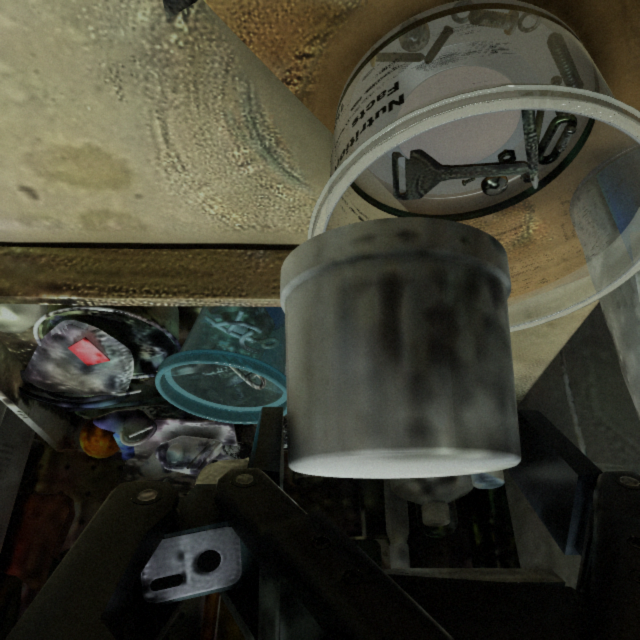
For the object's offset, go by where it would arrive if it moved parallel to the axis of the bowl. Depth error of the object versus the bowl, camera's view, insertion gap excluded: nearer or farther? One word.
nearer
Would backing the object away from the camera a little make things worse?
No
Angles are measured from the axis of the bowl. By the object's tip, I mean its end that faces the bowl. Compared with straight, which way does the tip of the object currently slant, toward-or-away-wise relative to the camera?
Toward the camera
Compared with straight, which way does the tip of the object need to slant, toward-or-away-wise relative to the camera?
Away from the camera
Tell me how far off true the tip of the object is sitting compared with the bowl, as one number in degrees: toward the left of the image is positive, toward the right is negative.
-2°
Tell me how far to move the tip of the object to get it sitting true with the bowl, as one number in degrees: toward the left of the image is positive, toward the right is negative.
2°
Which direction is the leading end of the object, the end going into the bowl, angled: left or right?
right
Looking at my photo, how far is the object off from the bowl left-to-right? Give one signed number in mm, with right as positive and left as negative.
-29 mm
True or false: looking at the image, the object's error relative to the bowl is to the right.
False
